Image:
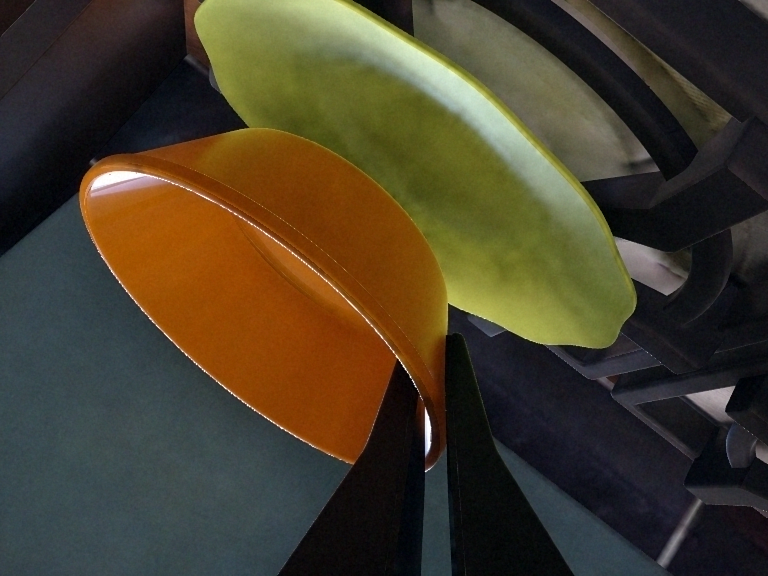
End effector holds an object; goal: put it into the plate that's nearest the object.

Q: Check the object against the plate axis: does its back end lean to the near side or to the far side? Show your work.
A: Leading end at [333, 233]
20 mm back along its center line: [273, 307]
If it were straight, that would be at [270, 312]
The difference has a component of 3.6 px to the near side
At about 0.98 px/mm, that's 3.6 / 0.98 = 3.7 mm
Its back end leans asin(3.7 / 20) = 11° that way, so its leading end points to the far side
So: near side

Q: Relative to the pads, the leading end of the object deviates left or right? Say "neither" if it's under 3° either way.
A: right

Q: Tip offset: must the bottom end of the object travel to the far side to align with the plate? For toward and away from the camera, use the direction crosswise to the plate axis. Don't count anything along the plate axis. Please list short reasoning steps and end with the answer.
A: Leading end at [333, 233], plate at [399, 184]
Gap along the axis ≈ 14.6 mm
Pushed straight in, it lands at [377, 178]
Its miss has a component of 8.9 px to the far side
Scale that way ≈ 1.86 px/mm
Offset = 8.9 / 1.86 = 4.8 mm
So: no
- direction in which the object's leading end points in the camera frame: [0.54, -0.72, 0.45]
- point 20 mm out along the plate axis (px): [337, 262]
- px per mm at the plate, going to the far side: 1.9
